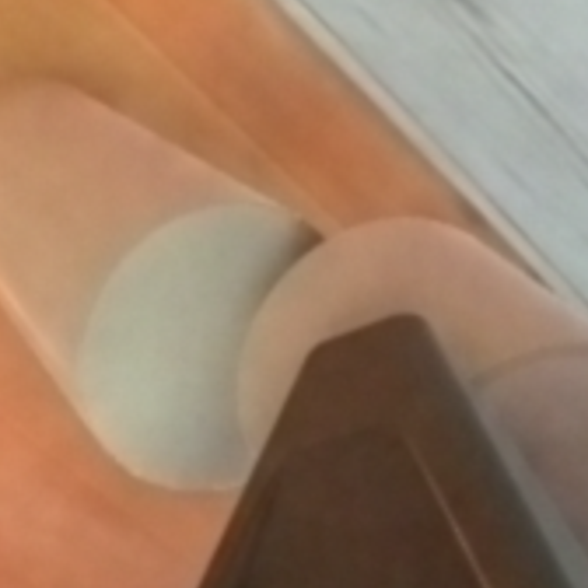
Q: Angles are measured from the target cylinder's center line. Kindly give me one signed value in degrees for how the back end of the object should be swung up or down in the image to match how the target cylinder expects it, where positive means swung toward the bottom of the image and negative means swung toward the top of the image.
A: -5°
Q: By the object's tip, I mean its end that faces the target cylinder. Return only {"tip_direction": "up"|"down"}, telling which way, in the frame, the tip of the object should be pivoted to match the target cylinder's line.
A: {"tip_direction": "down"}
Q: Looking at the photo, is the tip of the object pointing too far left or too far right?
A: It's pointing too far right.
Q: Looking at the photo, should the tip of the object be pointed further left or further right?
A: It should be pointed further left.
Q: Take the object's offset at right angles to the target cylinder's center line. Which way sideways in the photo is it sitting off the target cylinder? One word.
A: right
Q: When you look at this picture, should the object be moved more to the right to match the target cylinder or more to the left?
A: left
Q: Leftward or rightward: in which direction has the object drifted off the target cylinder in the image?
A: Rightward
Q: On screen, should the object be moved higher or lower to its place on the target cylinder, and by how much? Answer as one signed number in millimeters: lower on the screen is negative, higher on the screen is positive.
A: -1.4 mm
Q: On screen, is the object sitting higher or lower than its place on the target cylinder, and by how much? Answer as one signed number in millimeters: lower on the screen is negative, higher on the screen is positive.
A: +1.4 mm
